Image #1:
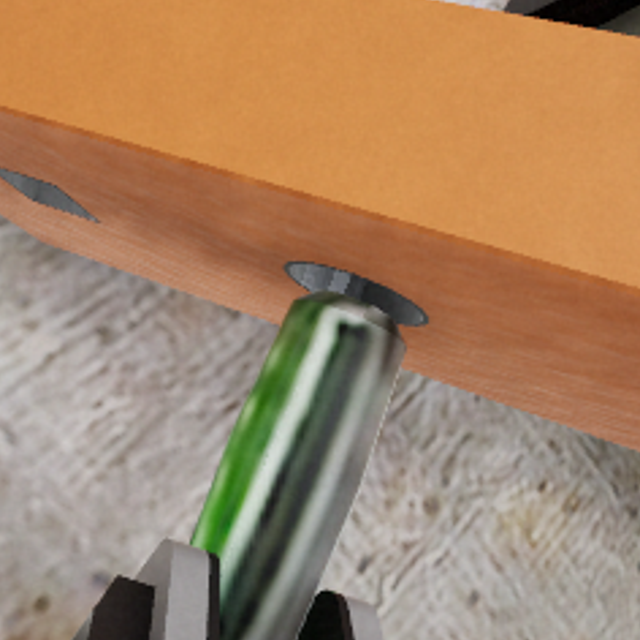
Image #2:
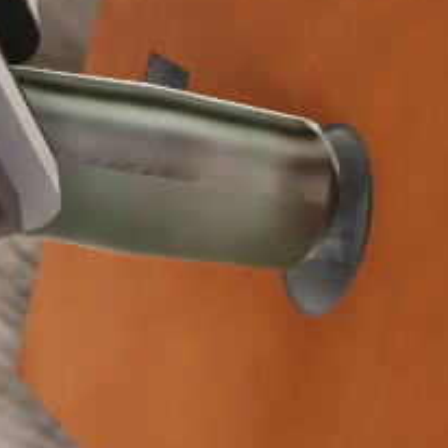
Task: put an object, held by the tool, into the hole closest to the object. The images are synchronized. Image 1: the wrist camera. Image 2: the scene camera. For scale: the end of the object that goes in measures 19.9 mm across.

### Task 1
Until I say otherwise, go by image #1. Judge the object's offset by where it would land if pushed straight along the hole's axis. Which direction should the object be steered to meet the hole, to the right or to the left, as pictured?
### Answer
It should be steered to the left.

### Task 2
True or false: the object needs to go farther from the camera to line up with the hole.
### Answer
True

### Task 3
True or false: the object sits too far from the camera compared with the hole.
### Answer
False
